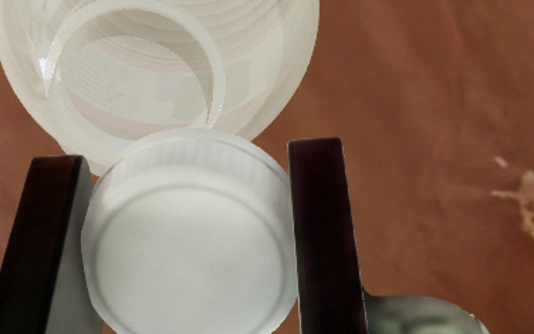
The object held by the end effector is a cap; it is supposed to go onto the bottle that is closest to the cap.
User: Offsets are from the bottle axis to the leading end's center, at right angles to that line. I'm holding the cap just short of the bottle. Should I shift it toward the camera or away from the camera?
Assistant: I should shift it toward the camera.
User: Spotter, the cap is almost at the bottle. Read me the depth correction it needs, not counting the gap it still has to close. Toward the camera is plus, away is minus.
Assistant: +3.2 mm
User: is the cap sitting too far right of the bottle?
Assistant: yes
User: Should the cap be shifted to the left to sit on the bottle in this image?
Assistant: Yes
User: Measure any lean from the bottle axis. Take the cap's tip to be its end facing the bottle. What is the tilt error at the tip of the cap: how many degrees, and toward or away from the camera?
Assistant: 2° away from the camera
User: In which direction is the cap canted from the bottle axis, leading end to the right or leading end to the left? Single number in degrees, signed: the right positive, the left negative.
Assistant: 1
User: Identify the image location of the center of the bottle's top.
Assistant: (126, 112)
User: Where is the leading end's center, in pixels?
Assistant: (195, 226)
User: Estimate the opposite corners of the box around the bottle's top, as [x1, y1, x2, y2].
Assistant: [47, 35, 207, 183]
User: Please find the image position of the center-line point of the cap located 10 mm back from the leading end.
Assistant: (189, 264)
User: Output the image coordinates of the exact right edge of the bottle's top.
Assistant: (206, 127)
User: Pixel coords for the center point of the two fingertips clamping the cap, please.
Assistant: (194, 199)
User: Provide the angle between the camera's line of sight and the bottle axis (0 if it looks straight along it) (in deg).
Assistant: 26
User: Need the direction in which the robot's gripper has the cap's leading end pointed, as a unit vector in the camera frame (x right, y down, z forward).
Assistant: [0.11, -0.43, 0.90]
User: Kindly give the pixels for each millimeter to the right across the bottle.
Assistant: 6.6
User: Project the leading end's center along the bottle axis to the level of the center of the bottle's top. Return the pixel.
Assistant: (204, 146)
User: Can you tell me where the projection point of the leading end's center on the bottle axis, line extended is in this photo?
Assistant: (105, 187)
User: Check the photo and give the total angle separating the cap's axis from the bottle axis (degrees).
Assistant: 3
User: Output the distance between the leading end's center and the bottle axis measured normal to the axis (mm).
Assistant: 13.1
